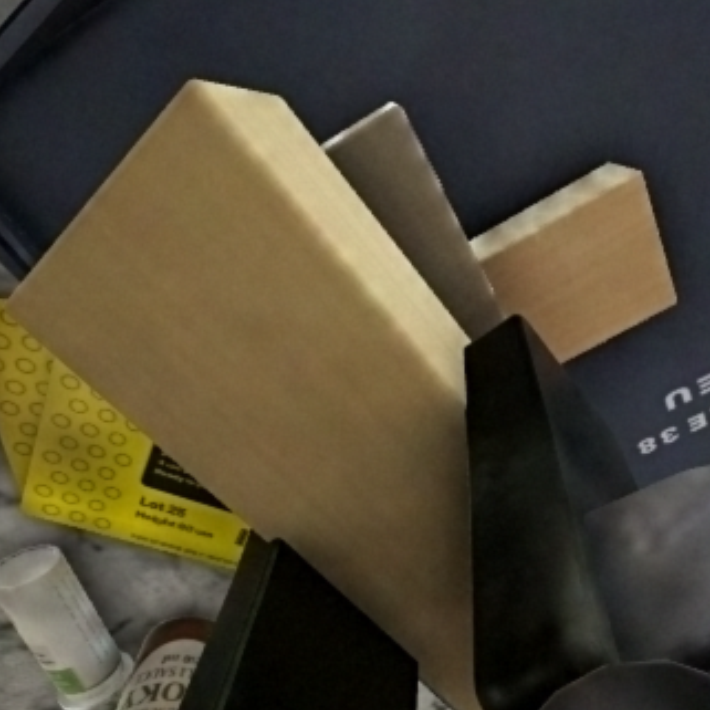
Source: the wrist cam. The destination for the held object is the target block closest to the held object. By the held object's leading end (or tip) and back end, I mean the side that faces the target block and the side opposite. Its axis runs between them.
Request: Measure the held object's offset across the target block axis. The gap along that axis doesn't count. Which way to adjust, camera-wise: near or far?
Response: Far.
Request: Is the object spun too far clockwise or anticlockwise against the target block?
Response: anticlockwise
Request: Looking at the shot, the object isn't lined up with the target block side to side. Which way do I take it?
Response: Right
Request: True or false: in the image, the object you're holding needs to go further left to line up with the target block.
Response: False
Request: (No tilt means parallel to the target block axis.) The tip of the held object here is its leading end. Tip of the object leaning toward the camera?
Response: No
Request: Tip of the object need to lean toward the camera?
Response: Yes
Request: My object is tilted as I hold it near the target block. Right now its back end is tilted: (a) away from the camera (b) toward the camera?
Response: b
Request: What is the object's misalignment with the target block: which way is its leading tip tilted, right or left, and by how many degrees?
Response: Right, 12.1 degrees
